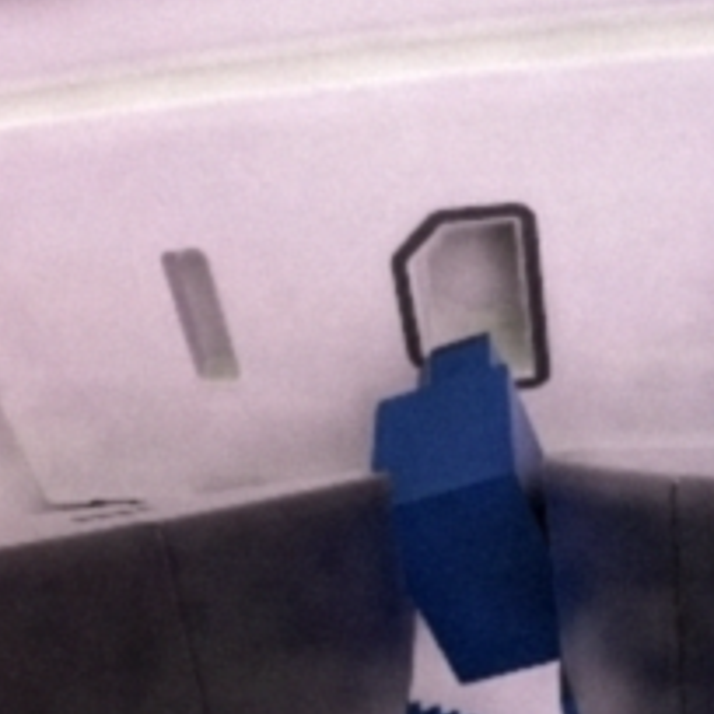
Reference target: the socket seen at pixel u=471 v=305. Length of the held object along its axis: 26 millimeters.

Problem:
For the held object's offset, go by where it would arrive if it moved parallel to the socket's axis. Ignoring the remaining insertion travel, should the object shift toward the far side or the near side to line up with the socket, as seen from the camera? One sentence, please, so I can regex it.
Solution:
It should shift toward the near side.
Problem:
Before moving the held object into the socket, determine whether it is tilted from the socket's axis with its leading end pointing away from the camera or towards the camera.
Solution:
Away
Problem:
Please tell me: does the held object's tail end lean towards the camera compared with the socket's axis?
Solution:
Yes
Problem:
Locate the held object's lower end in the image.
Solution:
(478, 410)
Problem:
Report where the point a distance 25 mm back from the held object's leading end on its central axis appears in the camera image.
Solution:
(485, 579)
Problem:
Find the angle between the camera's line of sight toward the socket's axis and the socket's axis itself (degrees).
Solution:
37 deg
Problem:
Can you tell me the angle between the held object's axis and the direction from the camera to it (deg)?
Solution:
34 deg
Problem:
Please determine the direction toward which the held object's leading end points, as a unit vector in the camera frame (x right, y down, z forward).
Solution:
[-0.05, -0.45, 0.89]
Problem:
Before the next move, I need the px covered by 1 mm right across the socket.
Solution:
10.2
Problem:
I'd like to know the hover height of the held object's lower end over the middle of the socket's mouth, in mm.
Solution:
4.3 mm
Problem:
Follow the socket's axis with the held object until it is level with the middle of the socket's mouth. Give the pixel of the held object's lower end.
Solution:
(478, 382)
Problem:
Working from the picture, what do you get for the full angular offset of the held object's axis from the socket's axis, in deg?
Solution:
8 deg
